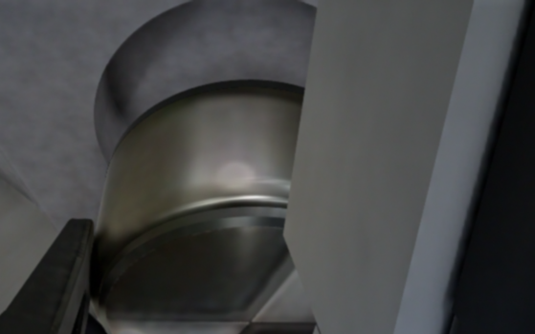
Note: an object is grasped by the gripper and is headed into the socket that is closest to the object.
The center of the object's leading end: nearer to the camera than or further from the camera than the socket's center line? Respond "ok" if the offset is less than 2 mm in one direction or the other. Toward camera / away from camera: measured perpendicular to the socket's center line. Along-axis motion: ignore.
Further

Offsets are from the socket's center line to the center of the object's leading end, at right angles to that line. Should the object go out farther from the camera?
No

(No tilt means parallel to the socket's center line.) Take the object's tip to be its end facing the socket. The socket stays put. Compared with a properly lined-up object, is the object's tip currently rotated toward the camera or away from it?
The tip is rotated 2° toward the camera.

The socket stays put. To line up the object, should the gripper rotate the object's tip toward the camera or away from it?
Rotate the tip 2° away from the camera.

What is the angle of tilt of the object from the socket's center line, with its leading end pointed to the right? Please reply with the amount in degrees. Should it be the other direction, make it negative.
0

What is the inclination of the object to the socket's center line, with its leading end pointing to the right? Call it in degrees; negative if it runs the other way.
0
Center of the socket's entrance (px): [243, 131]
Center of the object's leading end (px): [247, 193]
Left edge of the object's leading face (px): [108, 197]
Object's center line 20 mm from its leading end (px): [248, 255]
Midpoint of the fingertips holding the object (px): [251, 246]
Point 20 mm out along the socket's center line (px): [245, 188]
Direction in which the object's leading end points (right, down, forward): [-0.02, -0.71, 0.70]
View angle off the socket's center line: 38°

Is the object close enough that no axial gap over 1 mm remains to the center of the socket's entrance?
No
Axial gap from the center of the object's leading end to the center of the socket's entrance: 4.5 mm
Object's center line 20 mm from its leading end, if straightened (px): [249, 252]
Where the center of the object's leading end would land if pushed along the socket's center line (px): [246, 181]
